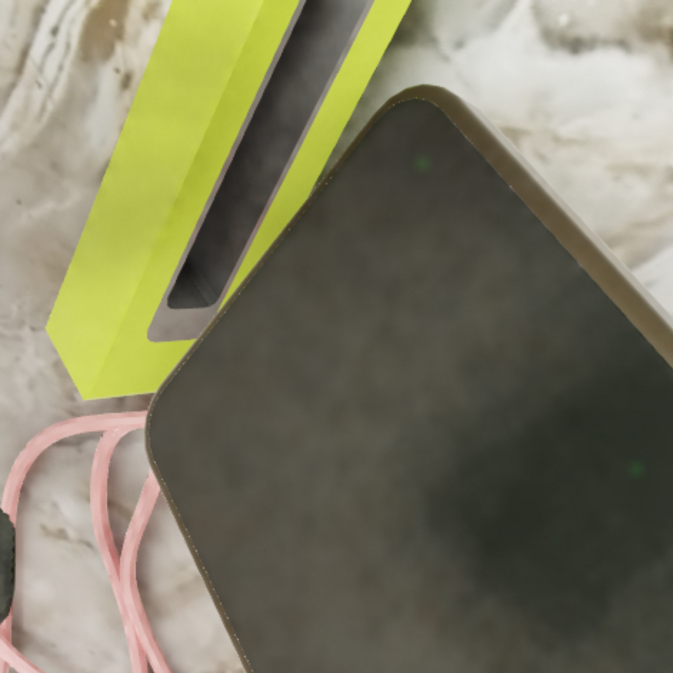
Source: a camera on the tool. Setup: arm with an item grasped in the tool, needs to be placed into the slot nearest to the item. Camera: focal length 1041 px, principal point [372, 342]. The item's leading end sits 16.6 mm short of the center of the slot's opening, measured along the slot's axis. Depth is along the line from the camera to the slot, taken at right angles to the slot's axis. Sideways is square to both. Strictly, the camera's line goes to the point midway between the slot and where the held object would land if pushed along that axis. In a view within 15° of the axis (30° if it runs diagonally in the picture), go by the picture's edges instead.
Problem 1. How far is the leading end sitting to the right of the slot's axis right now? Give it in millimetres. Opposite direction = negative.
-12
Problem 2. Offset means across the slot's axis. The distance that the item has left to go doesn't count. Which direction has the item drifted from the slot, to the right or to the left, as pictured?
It has drifted to the left.
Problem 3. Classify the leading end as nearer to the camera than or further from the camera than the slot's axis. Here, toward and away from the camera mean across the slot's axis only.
Further
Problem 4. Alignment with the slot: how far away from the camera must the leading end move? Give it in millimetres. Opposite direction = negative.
-5
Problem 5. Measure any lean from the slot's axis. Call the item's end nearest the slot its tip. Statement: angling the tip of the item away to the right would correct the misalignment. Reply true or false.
false
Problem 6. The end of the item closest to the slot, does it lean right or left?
It leans right.
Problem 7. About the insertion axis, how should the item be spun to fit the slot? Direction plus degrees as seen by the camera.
CCW 14°
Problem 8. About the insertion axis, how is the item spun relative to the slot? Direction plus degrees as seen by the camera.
CW 14°
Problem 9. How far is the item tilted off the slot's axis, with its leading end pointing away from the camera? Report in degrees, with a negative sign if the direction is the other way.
5
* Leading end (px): [278, 259]
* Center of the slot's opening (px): [275, 130]
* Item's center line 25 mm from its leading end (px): [351, 371]
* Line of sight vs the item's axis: 50°
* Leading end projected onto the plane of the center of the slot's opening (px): [230, 192]
